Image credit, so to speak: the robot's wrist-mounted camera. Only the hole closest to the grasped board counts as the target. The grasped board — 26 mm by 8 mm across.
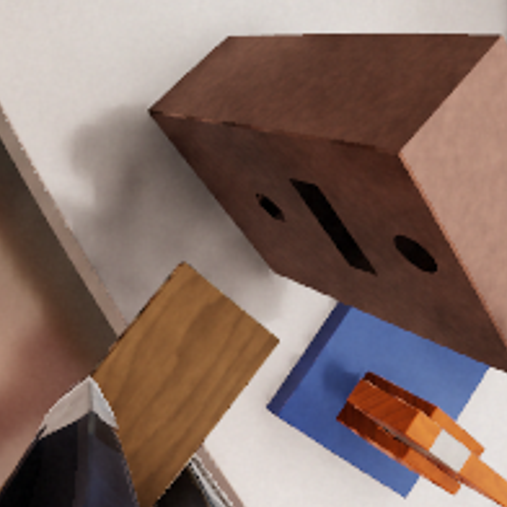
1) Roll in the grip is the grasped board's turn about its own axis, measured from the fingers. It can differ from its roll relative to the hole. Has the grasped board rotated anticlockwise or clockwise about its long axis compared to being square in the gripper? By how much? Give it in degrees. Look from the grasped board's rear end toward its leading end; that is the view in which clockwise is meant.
Anticlockwise, 27 degrees
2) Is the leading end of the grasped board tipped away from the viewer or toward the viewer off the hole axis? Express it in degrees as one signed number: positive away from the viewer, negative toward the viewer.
0
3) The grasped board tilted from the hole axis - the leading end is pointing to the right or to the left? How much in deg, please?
Left, 4 degrees
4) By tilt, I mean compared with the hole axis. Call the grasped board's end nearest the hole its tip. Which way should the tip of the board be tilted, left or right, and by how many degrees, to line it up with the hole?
Right, 4 degrees
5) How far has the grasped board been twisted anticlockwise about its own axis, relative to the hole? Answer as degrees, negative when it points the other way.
27
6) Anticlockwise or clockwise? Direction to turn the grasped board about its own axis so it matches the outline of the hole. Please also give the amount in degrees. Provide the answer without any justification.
Clockwise, 27 degrees
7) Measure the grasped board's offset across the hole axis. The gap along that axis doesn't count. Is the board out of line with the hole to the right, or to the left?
left
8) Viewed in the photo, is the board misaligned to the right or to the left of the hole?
Left
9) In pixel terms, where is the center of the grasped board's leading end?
(229, 301)
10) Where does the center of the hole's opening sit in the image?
(334, 228)
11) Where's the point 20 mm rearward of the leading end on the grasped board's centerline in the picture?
(169, 377)
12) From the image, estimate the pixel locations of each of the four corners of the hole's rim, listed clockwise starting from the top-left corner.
(287, 177), (316, 184), (379, 276), (349, 265)
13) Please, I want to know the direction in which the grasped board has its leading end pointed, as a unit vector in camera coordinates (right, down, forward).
[0.59, -0.75, 0.29]
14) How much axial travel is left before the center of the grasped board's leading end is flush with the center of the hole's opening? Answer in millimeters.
26.8 mm
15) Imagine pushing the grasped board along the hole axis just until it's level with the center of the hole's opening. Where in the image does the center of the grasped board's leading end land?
(312, 211)
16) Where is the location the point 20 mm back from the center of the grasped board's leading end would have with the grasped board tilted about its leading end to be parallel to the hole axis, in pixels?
(164, 372)
